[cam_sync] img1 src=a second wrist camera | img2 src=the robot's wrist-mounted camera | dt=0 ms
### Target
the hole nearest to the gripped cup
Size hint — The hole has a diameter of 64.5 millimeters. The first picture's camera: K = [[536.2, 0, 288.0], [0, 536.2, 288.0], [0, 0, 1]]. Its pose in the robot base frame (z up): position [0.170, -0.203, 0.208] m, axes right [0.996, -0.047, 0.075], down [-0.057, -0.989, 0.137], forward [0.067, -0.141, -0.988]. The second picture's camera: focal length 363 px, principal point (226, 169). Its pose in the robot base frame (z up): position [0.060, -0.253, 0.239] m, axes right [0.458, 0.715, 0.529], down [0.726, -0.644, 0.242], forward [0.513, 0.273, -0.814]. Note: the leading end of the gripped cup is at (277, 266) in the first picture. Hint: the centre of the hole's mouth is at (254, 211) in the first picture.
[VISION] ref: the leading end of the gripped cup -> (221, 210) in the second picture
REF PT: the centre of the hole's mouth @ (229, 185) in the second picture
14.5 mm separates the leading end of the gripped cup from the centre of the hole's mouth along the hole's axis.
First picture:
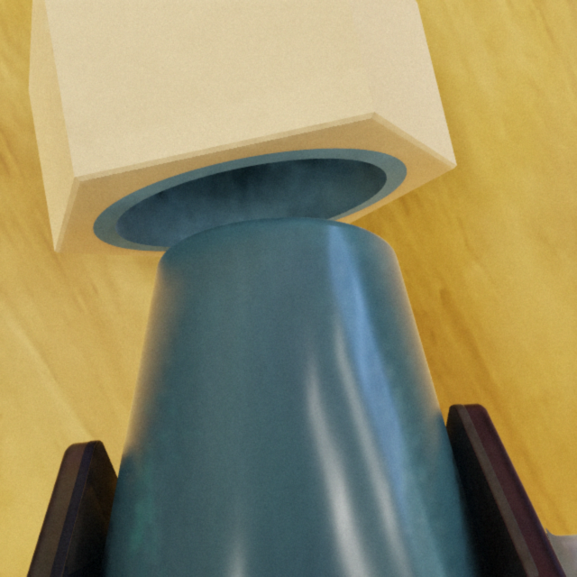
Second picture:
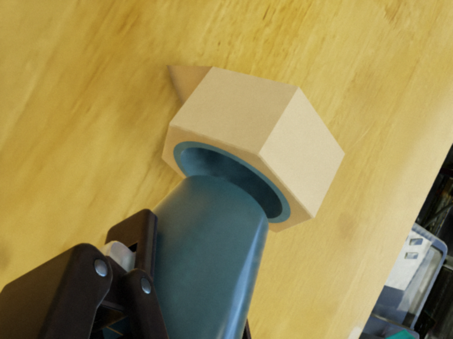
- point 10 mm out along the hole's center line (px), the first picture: (262, 251)
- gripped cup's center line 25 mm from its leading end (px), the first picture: (282, 371)
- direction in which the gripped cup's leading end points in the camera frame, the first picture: [-0.05, -0.95, 0.32]
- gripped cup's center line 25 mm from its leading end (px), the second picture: (201, 246)
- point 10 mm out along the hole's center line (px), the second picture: (220, 199)
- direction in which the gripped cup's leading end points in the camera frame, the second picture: [0.41, -0.67, 0.62]
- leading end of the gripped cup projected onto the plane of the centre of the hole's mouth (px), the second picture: (234, 188)
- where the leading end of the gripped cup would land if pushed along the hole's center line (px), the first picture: (265, 206)
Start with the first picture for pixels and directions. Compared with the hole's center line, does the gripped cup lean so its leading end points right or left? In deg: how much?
8 degrees right
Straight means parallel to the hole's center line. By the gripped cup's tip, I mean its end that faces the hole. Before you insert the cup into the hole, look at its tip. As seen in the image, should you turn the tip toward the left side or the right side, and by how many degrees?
The left side, 8 degrees
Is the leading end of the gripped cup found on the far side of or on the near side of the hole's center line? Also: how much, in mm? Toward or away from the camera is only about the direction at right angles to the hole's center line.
2 mm to the near side
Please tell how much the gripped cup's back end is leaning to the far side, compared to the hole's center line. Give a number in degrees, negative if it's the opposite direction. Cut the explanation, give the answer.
-13
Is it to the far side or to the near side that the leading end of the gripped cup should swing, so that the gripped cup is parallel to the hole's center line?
near side
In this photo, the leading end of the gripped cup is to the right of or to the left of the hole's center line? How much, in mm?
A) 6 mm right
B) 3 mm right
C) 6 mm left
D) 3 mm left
B
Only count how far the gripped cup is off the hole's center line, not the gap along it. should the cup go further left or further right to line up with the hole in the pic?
further left
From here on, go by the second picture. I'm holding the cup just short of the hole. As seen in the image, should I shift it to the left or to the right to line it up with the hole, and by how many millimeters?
To the left, 4 mm
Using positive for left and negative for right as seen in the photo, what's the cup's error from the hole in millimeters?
-4 mm
